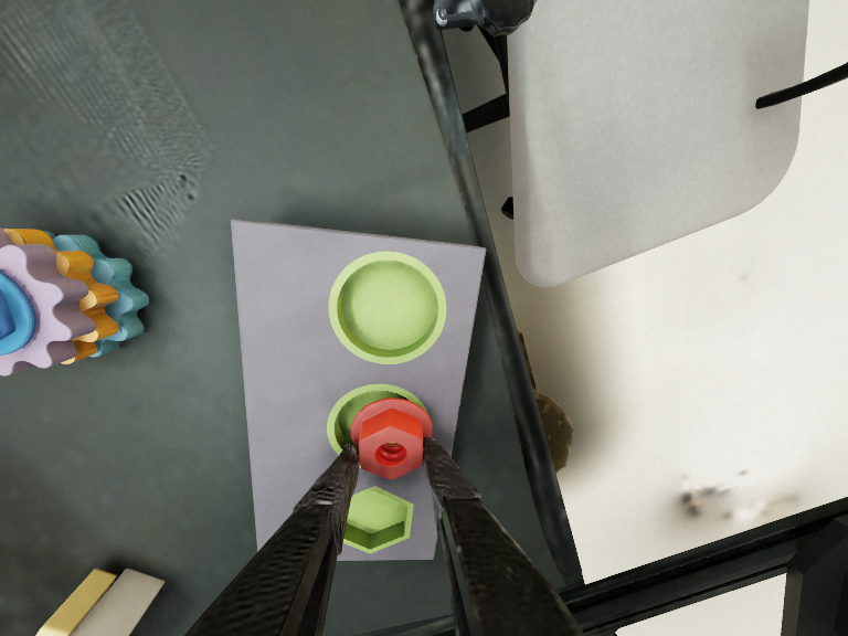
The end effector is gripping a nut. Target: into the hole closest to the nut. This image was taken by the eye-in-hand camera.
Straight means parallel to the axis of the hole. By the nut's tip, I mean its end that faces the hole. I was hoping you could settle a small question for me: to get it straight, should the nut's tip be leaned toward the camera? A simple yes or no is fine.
No

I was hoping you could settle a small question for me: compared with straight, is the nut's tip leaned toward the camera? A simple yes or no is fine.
Yes

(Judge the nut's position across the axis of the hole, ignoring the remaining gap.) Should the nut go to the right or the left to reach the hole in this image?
The left

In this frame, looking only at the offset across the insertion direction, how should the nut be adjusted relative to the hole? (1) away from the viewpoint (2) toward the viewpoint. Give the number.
1

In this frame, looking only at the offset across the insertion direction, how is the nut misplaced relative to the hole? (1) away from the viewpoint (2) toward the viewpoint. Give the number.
2
